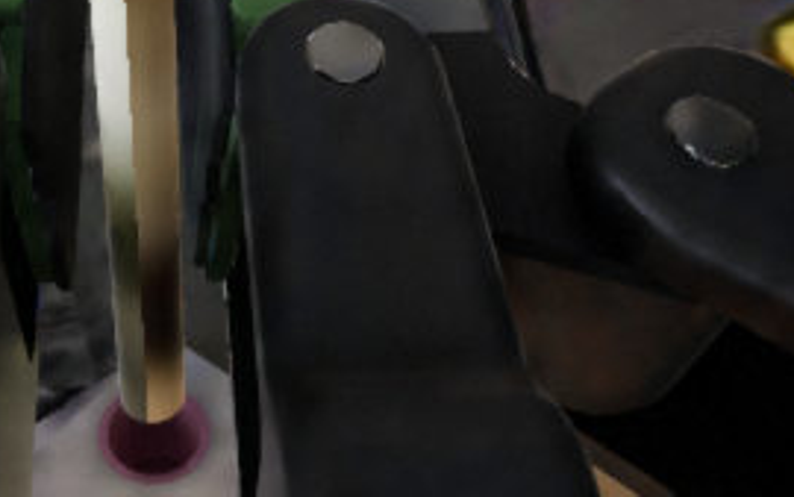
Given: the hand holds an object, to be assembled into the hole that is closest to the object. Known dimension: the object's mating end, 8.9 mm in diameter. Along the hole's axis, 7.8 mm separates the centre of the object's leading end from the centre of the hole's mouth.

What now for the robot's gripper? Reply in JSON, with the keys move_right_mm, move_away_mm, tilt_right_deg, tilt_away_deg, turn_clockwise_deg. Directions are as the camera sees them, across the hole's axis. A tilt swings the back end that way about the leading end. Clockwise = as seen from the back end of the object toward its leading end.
{"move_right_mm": -0.2, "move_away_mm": 0.0, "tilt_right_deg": -1, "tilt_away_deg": -2, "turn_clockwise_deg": 0}
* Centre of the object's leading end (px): [152, 395]
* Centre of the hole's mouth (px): [154, 432]
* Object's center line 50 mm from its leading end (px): [138, 90]
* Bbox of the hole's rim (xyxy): [107, 392, 200, 474]
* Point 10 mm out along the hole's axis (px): [151, 385]
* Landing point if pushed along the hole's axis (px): [155, 431]
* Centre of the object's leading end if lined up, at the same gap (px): [151, 395]
